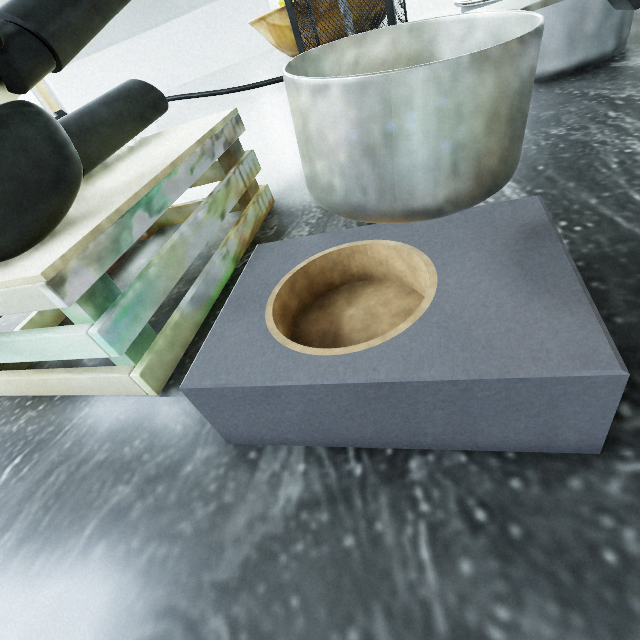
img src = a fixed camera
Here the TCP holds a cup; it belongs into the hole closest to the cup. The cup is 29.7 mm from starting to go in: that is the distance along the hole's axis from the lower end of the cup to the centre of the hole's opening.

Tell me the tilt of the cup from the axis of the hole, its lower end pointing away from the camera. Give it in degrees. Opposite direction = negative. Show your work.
If it were straight, the cup would be seen about 67° from end-on
It's seen about 66° from end-on
Its tail end leans 67 - 66 = 1° nearer to the camera, so its lower end points further from the camera
=> 1
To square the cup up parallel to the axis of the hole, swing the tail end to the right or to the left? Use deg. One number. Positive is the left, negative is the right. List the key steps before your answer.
Lower end at (405,178)
20 mm back along its center line: (402,68)
If it were straight, that would be at (389,71)
The difference has a component of 13.4 px to the right
At about 5.93 px/mm, that's 13.4 / 5.93 = 2.3 mm
Its tail end leans asin(2.3 / 20) = 7° that way, so its lower end points to the left
=> 7
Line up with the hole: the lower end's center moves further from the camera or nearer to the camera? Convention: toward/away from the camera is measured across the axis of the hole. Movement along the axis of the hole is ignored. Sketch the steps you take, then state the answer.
Lower end at (405,178), hole at (346,289)
Gap along the axis ≈ 29.7 mm
Pushed straight in, it lands at (422,285)
Its miss has a component of 15.2 px nearer to the camera
Scale that way ≈ 2.22 px/mm
Offset = 15.2 / 2.22 = 6.8 mm
=> Further
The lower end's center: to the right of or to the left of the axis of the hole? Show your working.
Lower end at (405,178), hole at (346,289)
Gap along the axis ≈ 29.7 mm
Pushed straight in, it lands at (422,285)
Its miss has a component of 74.4 px to the right
Scale that way ≈ 3.69 px/mm
Offset = 74.4 / 3.69 = 20.2 mm
=> Right
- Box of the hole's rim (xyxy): [272, 243, 428, 348]
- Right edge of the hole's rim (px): (426,268)
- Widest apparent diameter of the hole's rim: 161 px
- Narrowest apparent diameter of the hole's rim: 97 px
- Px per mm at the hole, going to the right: 3.5
